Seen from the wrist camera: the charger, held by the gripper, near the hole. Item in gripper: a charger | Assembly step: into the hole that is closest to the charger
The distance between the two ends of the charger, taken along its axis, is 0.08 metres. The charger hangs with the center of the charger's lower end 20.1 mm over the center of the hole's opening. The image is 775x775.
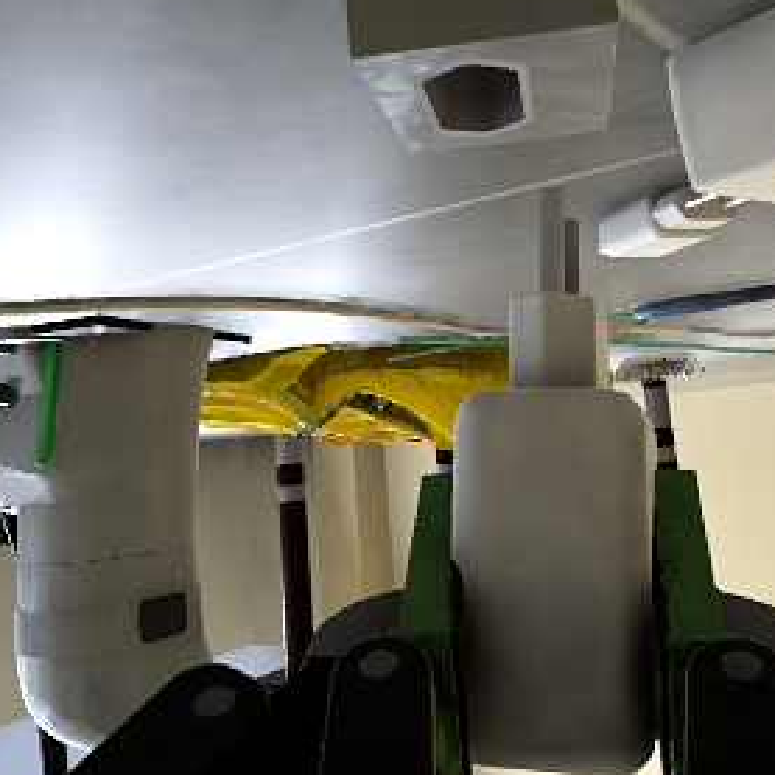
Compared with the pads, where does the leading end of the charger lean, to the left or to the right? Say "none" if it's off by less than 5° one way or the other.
none
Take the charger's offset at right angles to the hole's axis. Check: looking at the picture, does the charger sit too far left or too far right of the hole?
Too far right
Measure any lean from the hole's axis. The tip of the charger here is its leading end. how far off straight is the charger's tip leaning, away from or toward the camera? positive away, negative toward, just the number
+4°
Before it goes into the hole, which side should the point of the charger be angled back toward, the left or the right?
It should be angled back toward the left.
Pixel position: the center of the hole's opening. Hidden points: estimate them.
[476, 102]
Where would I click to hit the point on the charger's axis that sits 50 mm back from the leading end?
[563, 521]
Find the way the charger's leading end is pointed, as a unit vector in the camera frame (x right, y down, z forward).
[0.02, -0.96, 0.28]
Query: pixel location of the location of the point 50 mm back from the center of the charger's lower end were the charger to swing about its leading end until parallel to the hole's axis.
[597, 518]
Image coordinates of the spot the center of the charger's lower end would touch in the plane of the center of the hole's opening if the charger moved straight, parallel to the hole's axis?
[546, 93]
